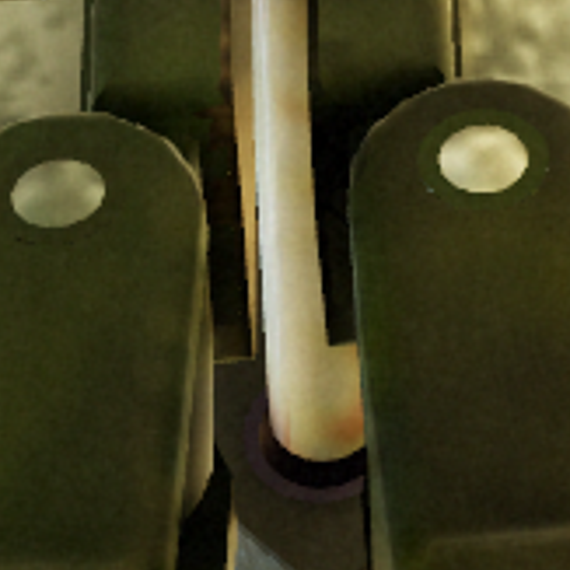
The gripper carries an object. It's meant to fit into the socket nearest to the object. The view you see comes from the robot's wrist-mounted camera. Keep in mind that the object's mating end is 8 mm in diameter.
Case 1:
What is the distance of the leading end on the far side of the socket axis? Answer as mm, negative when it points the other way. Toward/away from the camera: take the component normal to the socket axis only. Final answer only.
-0.3
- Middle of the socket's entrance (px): [322, 432]
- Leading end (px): [324, 417]
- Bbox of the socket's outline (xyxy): [259, 378, 385, 488]
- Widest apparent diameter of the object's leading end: 109 px
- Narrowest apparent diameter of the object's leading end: 90 px
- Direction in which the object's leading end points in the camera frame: [-0.02, 0.79, 0.61]
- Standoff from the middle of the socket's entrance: 2.4 mm
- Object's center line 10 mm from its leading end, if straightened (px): [323, 335]
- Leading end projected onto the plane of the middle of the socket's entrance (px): [324, 436]
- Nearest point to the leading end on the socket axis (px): [322, 413]
